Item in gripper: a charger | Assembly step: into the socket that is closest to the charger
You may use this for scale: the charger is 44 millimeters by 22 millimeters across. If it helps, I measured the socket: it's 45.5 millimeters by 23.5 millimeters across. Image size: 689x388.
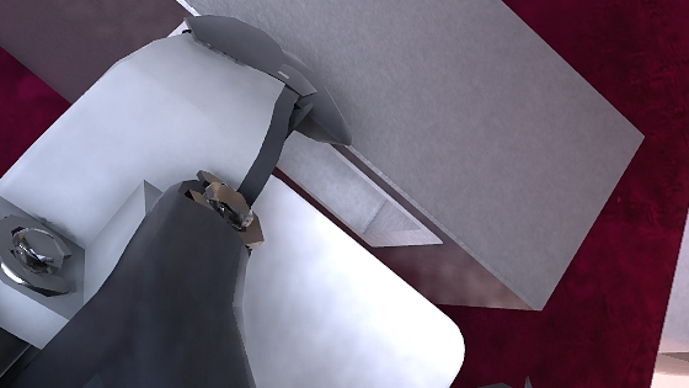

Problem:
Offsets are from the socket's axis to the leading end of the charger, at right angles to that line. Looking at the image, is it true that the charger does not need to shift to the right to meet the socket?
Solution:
Yes

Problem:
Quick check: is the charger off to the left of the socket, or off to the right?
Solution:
It's off to the right.

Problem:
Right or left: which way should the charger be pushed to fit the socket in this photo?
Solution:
It should be pushed to the left.
